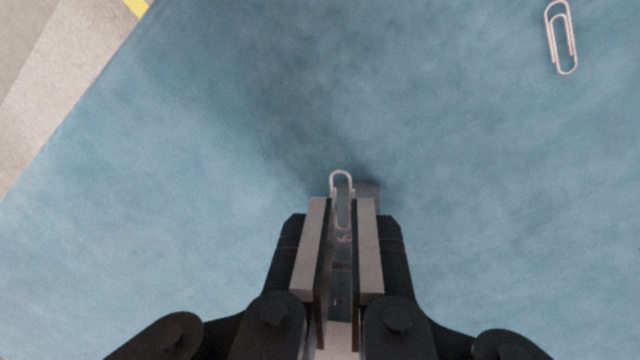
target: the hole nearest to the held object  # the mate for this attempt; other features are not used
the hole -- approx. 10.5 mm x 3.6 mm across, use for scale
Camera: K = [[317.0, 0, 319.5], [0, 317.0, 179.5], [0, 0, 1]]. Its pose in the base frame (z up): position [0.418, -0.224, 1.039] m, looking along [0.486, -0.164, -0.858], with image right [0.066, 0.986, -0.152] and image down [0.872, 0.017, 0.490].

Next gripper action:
Twist the held object 4° counterclockwise, as seen from its back end. Then guide it straight in.
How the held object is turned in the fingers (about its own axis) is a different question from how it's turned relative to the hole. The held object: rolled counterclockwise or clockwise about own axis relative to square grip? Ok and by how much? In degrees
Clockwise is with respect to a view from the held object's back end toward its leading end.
8° clockwise
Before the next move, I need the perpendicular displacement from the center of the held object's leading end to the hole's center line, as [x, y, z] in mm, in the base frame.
[0.0, 0.0, 0.7]
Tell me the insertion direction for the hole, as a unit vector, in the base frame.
[1.00, 0.00, 0.00]
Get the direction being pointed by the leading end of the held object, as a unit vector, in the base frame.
[1.00, -0.02, -0.03]
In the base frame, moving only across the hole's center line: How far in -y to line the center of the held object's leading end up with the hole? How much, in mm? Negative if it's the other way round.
0.0
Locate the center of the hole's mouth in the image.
[343, 266]
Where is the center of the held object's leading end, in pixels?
[342, 242]
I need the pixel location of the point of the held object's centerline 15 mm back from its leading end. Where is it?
[342, 206]
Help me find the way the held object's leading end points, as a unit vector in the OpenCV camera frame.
[0.05, 0.86, 0.51]
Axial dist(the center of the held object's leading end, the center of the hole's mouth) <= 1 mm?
no
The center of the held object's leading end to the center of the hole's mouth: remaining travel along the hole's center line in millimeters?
10.5 mm
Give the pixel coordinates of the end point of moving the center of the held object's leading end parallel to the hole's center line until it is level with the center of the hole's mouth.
[343, 264]
